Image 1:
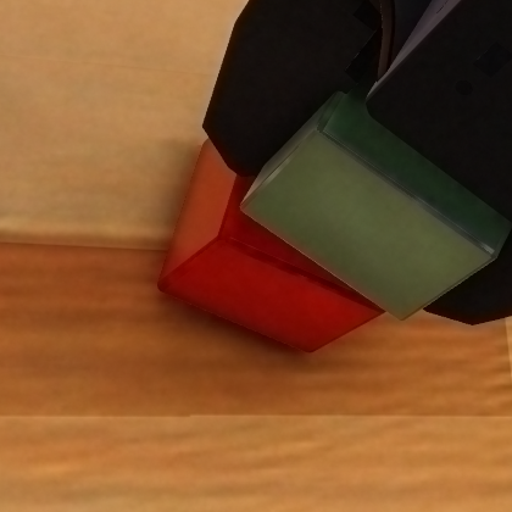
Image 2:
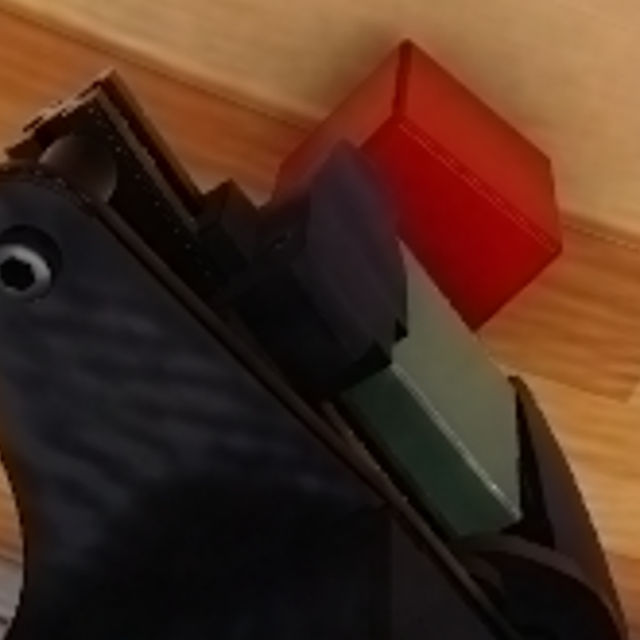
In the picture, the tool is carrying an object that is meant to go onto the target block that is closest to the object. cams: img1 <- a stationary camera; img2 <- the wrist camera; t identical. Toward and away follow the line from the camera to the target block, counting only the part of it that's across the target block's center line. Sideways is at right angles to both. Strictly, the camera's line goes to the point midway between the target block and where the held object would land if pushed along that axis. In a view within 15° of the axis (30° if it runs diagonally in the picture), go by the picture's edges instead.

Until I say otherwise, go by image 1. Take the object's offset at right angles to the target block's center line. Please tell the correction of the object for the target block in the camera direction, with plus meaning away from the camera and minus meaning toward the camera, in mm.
+7 mm
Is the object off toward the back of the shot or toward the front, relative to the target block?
Toward the front
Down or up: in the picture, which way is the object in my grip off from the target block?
down
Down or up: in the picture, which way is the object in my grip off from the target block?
down
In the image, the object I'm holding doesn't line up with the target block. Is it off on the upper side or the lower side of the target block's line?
lower
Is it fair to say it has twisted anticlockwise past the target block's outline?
No
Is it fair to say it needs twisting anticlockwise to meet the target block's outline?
Yes
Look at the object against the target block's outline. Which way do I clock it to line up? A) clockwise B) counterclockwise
B
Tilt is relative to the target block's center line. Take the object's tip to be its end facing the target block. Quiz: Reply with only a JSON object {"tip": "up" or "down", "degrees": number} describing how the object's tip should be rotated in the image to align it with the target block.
{"tip": "up", "degrees": 4}
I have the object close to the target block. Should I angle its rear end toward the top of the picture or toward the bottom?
Bottom
